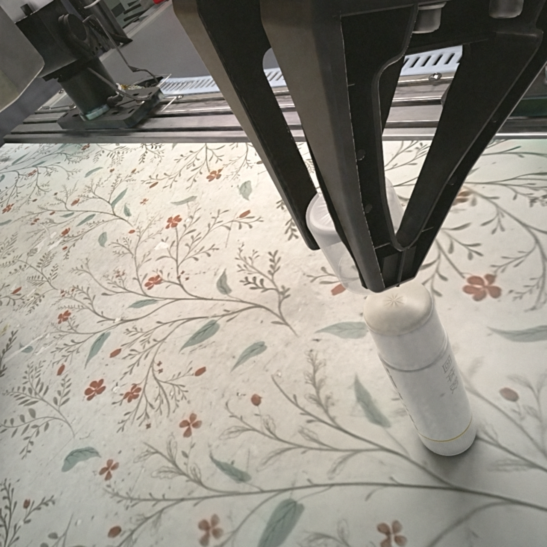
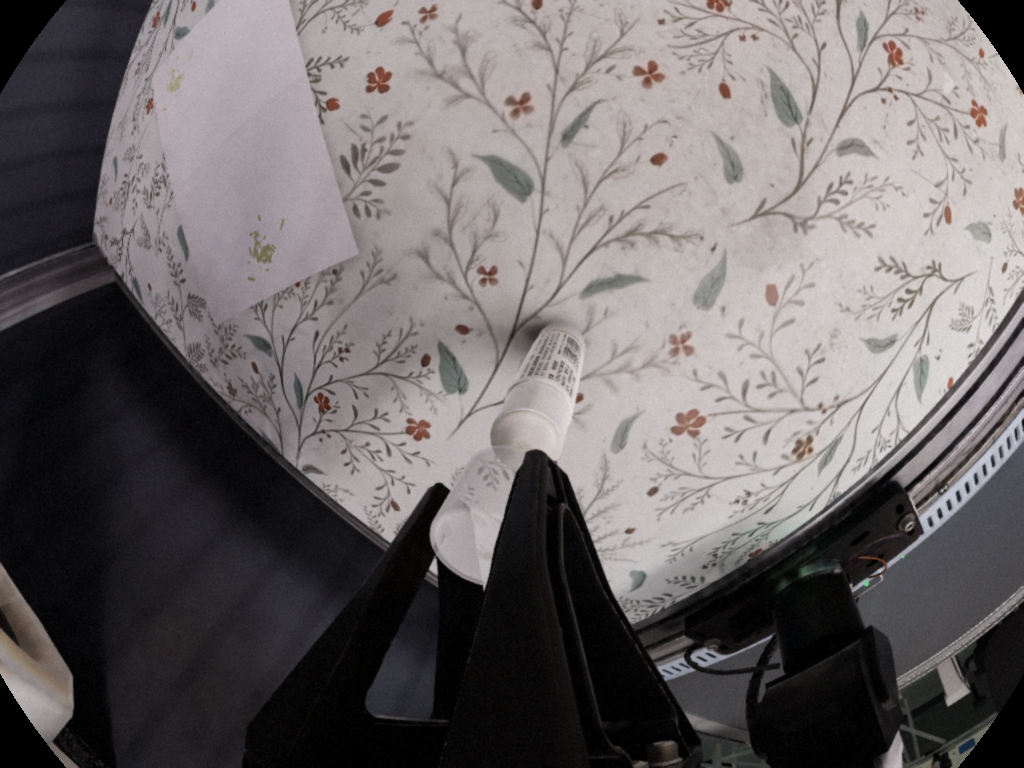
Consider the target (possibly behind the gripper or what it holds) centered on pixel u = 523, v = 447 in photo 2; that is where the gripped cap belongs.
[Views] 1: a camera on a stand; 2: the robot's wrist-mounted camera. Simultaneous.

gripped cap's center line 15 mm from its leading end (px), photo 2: (493, 522)
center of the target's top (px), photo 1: (394, 300)
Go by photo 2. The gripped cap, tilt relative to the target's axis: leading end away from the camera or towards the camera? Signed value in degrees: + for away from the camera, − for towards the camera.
3
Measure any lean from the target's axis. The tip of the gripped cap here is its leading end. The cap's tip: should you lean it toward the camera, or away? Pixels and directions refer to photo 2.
toward
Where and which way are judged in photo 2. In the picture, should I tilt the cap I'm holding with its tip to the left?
Yes
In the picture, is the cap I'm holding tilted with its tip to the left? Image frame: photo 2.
No
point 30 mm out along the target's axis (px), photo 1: (367, 235)
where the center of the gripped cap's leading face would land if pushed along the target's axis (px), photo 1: (393, 300)
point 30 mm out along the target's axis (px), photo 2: (498, 514)
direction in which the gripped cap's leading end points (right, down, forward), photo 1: [0.46, 0.63, 0.63]
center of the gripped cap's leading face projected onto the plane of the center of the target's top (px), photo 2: (524, 447)
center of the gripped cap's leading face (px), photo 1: (377, 260)
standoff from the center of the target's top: 19 mm
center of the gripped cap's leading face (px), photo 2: (509, 486)
